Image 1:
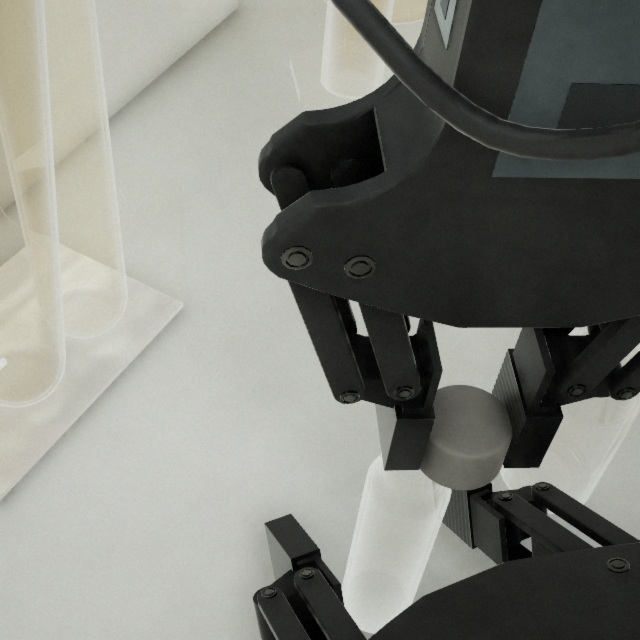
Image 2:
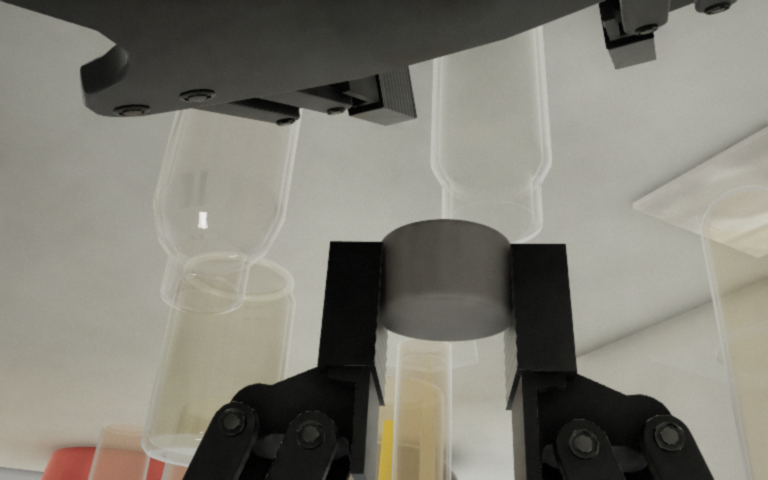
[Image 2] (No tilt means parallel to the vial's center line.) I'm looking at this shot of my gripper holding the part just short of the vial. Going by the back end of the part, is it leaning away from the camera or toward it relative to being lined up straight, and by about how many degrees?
Away from the camera, 3°

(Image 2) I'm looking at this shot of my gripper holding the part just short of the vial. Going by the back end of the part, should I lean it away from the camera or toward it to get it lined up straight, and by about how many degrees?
Toward the camera, 3°

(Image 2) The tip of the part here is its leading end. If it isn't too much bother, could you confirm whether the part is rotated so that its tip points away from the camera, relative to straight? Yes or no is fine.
No

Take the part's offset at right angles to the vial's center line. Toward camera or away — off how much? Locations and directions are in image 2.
3.9 mm toward the camera.

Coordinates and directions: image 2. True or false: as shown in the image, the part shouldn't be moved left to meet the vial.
True

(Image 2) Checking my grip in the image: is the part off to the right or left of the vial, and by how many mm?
Left, 7.5 mm
